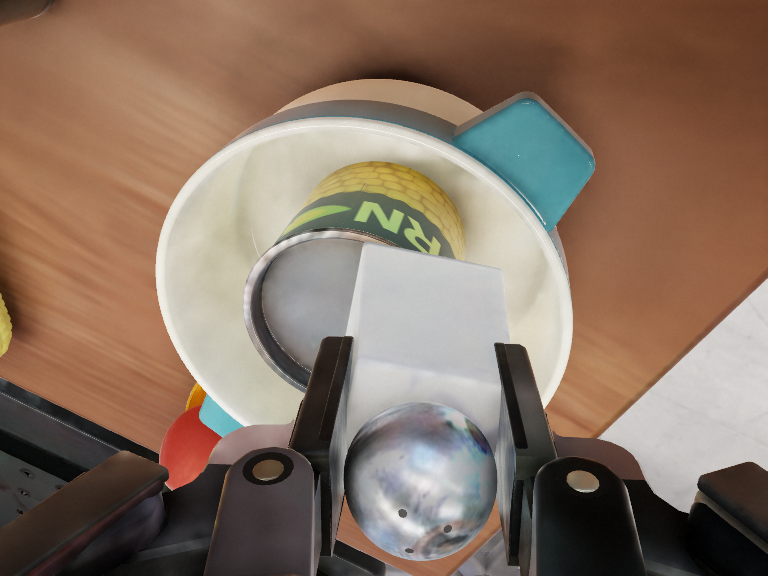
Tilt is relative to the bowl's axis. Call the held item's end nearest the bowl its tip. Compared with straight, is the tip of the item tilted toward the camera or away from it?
The tip is tilted 11.5° away from the camera.
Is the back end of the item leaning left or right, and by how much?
Right, 4.9°
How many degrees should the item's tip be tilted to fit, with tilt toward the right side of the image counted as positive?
4.9°
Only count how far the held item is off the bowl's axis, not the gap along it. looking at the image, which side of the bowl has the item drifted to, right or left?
right
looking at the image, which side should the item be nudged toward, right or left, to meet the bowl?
left
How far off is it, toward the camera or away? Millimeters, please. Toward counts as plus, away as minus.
+19.7 mm
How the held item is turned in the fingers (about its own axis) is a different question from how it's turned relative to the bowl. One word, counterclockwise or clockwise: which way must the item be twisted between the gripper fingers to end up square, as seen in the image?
counterclockwise
